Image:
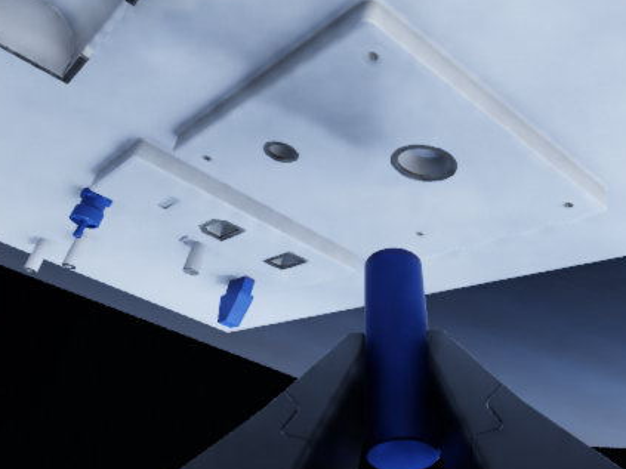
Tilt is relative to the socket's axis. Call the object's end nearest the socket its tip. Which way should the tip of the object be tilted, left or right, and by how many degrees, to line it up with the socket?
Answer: Right, 10 degrees
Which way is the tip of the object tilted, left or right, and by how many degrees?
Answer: Left, 10 degrees
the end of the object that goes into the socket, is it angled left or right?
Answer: left
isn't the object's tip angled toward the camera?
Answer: no
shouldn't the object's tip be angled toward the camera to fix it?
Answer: yes
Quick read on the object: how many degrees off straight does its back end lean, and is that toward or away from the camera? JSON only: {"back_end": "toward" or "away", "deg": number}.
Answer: {"back_end": "toward", "deg": 17}
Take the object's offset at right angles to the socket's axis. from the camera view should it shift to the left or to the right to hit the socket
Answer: to the right
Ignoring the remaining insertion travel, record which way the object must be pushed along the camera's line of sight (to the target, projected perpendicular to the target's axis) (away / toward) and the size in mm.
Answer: Away, 4.9 mm
